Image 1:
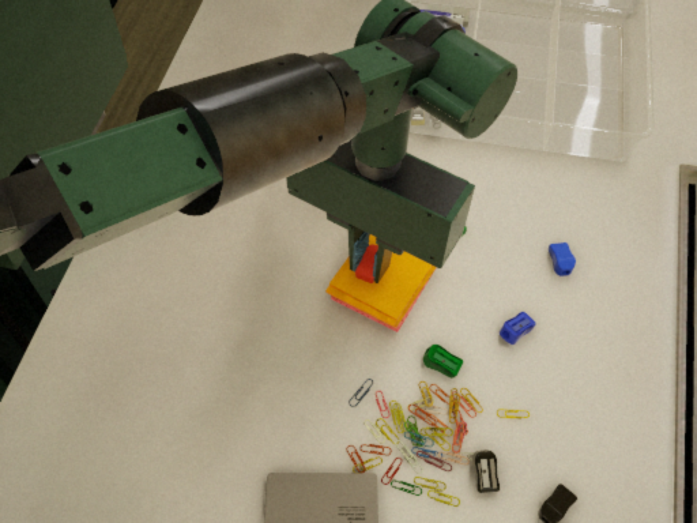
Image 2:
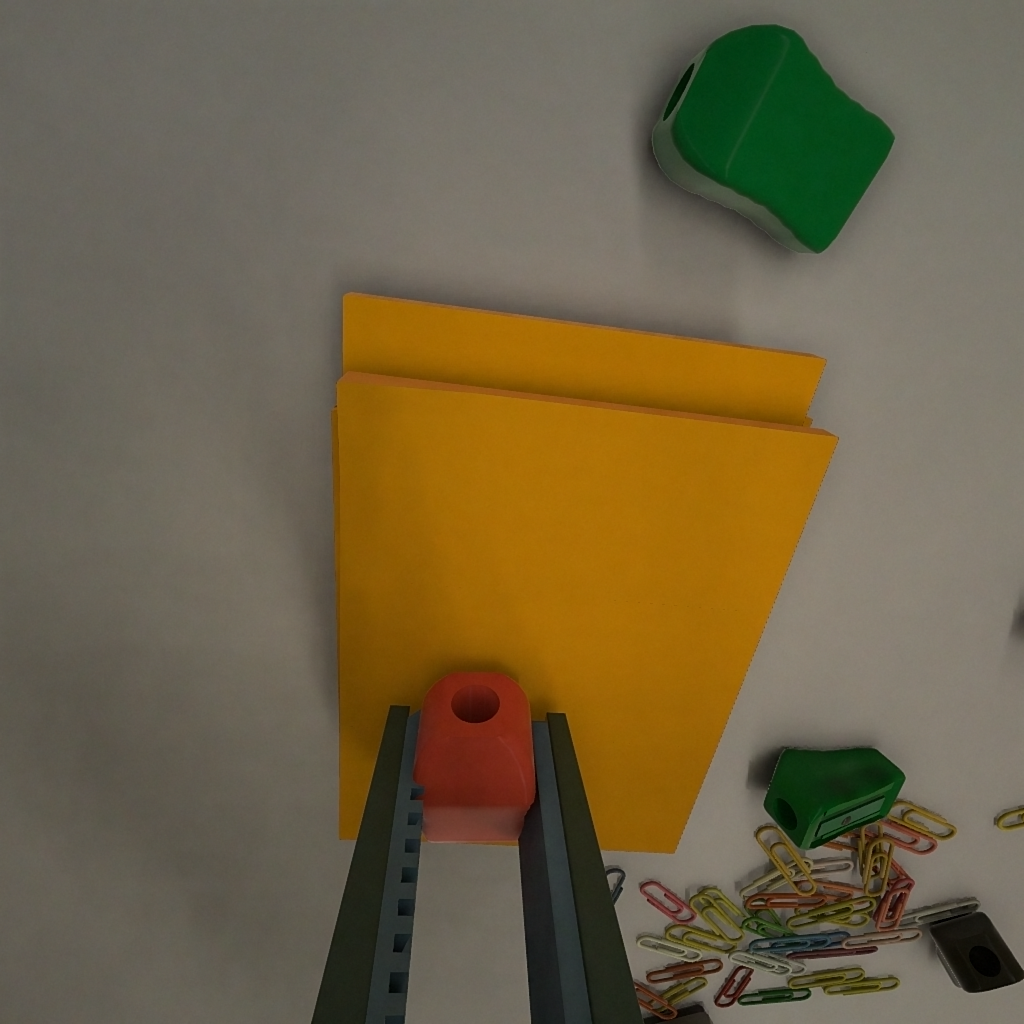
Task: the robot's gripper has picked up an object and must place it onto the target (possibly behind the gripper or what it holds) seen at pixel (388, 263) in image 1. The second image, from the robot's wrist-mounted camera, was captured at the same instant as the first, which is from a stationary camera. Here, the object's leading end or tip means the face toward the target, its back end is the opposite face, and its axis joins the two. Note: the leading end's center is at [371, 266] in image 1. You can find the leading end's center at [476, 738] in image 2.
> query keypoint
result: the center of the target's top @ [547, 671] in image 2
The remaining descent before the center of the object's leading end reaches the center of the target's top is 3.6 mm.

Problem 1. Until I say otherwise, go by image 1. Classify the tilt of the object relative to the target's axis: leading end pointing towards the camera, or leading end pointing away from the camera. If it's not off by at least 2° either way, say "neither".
Away

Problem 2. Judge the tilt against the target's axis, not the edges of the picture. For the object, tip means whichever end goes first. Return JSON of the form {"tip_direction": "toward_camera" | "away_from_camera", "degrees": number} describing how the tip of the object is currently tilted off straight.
{"tip_direction": "away_from_camera", "degrees": 4}

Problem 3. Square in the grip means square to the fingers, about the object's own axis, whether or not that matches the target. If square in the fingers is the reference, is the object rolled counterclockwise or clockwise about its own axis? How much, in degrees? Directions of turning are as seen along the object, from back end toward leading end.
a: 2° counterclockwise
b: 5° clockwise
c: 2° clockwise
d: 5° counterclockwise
d

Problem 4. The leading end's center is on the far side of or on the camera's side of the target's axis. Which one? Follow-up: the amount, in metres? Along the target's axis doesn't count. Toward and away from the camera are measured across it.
Camera's side, 0.0074 m

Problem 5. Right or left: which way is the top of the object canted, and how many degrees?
Left, 2 degrees

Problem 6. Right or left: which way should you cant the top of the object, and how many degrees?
Right, 2 degrees

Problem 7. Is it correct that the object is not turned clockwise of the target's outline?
Yes
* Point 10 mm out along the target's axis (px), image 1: [389, 257]
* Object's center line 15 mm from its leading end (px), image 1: [371, 259]
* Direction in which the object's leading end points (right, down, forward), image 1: [0.04, 0.48, 0.88]
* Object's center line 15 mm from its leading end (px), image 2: [473, 814]
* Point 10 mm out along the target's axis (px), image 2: [552, 711]
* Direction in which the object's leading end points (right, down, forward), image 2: [-0.03, -0.50, 0.86]
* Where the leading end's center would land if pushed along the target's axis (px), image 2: [476, 723]
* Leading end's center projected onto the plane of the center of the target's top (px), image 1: [371, 268]

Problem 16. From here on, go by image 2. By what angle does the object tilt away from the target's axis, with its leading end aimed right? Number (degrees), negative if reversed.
1
